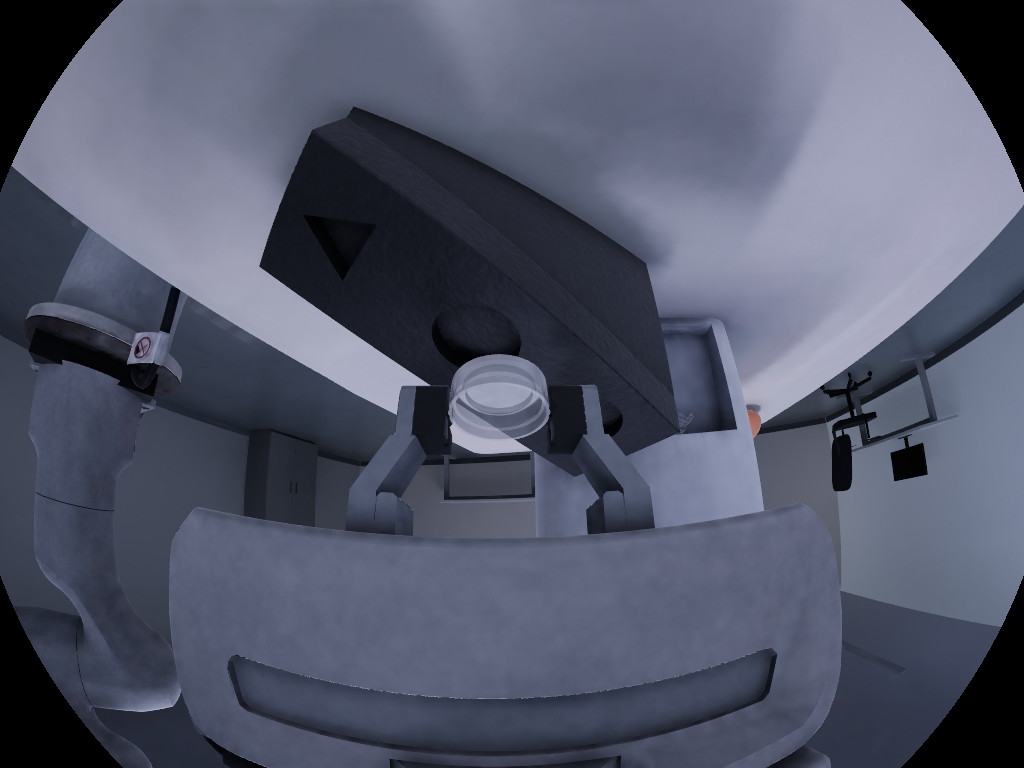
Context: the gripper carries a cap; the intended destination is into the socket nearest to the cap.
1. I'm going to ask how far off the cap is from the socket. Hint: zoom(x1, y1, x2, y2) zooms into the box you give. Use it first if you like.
zoom(400, 210, 680, 490)
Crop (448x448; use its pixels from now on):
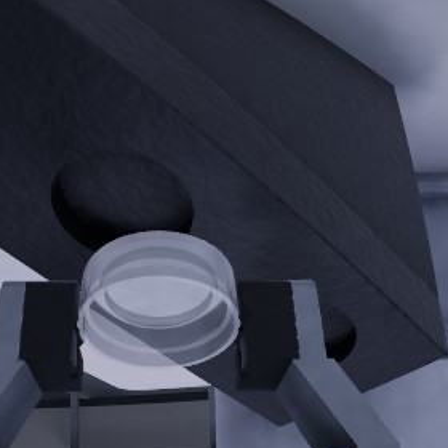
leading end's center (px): (158, 280)
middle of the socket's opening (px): (120, 208)
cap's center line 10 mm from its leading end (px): (158, 320)
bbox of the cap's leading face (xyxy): [83, 228, 233, 324]
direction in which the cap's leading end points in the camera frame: [-0.02, -0.77, 0.63]
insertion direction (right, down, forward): [0.15, -0.72, 0.68]
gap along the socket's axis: 15.7 mm
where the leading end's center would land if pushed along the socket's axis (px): (170, 230)
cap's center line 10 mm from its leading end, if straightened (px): (149, 317)
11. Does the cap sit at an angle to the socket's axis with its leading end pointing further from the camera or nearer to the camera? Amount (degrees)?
1 deg nearer
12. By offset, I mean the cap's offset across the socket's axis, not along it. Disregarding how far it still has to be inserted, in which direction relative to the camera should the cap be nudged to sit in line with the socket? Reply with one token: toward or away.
toward
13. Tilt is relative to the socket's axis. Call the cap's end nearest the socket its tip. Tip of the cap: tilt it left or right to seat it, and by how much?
Right by 10°
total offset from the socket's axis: 12.3 mm
